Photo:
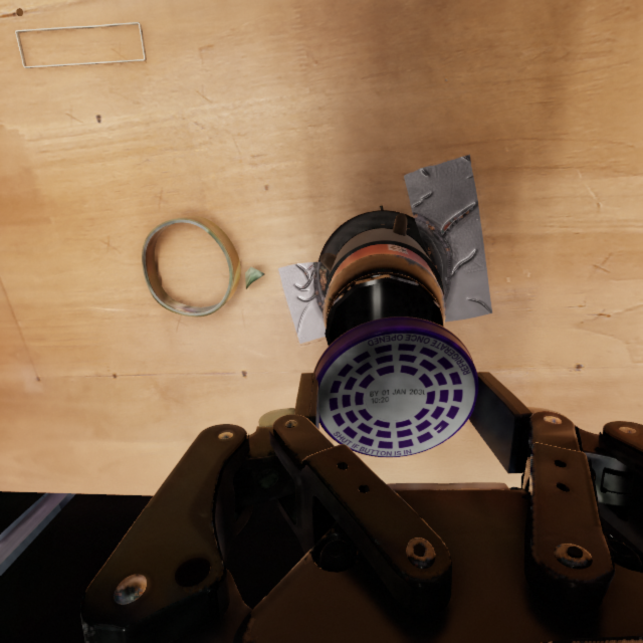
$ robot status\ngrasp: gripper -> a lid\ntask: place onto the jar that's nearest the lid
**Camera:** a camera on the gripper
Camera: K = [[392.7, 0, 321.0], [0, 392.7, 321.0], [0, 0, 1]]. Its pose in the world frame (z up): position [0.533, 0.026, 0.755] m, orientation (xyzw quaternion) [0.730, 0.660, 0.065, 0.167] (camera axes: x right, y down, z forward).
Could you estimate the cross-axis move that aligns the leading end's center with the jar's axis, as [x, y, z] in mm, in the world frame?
[-7.0, -2.0, 0.0]
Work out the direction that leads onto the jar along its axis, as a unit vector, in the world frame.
[0.00, 0.00, -1.00]
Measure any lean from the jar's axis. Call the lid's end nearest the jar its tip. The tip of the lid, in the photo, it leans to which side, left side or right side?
left
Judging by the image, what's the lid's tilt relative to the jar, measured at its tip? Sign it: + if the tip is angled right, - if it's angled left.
-6.0°
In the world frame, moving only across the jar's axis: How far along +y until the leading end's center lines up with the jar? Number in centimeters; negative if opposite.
-0.20
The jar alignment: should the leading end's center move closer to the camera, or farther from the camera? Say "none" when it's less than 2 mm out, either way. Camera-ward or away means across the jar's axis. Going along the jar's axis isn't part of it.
closer
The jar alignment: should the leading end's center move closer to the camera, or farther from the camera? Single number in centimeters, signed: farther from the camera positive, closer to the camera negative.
-0.70
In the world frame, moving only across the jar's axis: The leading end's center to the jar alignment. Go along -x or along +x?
-x
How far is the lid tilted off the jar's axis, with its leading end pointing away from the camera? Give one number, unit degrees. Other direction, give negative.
-10.7
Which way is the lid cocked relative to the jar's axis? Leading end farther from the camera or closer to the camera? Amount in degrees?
10.7° closer
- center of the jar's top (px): [384, 335]
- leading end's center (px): [392, 387]
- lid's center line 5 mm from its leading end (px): [394, 394]
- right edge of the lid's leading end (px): [474, 377]
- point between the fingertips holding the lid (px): [389, 387]
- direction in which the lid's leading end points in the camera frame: [0.00, -0.49, 0.87]
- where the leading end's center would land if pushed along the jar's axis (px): [388, 348]
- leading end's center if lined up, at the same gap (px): [386, 372]
